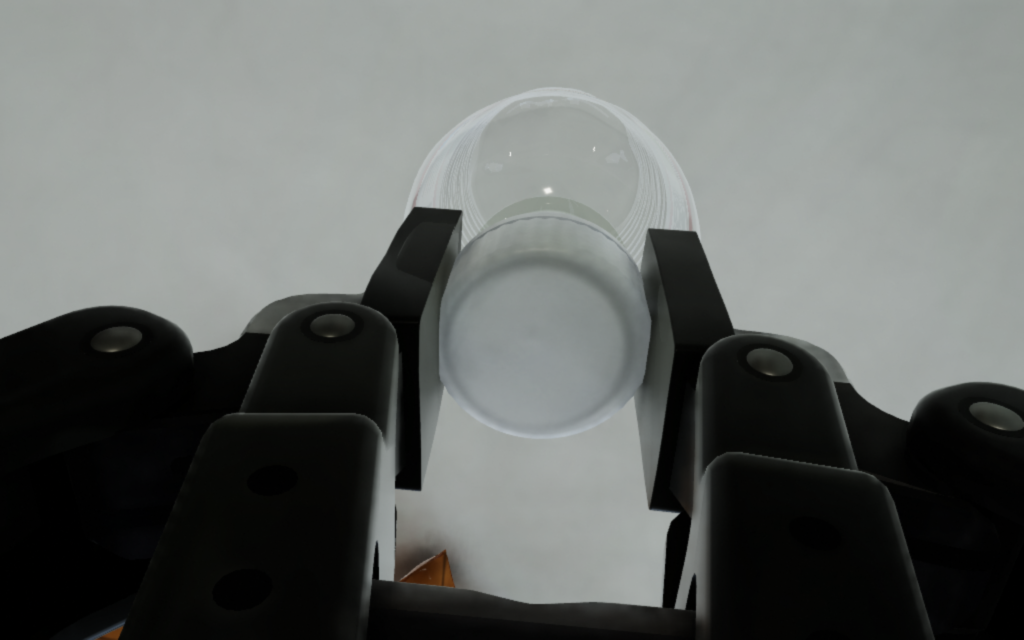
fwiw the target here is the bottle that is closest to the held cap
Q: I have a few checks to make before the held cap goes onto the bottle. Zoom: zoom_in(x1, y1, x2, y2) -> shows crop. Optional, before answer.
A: zoom_in(360, 40, 740, 420)
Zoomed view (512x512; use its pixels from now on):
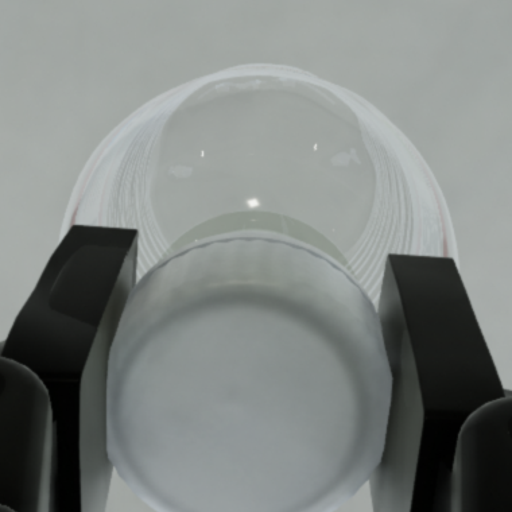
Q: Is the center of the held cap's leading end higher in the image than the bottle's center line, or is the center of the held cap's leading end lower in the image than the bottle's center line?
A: Higher
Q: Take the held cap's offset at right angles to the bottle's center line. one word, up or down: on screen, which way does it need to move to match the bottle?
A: down
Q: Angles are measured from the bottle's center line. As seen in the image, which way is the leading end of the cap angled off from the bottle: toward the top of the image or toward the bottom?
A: top
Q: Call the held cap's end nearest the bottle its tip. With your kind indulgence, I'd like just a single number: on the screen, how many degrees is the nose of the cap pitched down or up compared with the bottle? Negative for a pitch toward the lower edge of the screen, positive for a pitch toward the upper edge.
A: +5°
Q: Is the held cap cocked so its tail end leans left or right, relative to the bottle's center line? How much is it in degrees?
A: 0 deg
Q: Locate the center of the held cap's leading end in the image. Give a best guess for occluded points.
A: [247, 360]
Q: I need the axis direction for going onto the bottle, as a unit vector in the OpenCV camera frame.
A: [0.06, -0.27, 0.96]
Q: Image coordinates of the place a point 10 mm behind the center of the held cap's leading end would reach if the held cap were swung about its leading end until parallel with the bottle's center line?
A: [245, 387]
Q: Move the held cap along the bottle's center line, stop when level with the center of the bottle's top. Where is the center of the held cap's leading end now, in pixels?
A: [251, 301]
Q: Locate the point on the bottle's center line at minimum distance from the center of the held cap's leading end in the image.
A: [247, 388]
